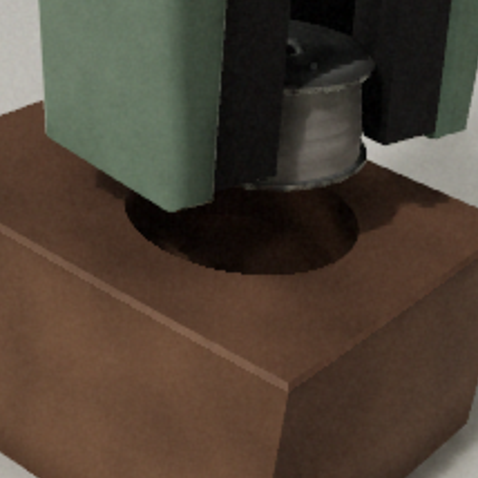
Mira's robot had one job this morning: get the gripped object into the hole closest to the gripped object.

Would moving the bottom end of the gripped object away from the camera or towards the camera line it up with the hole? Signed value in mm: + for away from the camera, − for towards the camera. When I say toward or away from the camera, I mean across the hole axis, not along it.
-1.8

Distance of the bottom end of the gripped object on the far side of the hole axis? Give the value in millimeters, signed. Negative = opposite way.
+1.8

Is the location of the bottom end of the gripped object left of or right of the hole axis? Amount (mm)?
right, 0.8 mm

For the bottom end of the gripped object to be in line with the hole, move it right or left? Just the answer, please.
left

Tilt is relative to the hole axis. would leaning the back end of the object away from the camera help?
no

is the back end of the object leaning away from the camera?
yes

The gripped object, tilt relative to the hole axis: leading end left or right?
right
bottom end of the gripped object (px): (259, 152)
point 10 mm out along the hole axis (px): (255, 126)
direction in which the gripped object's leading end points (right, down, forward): [-0.09, 0.94, 0.34]
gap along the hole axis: 6.3 mm
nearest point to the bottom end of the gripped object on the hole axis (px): (250, 159)
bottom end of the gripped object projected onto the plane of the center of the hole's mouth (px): (251, 205)
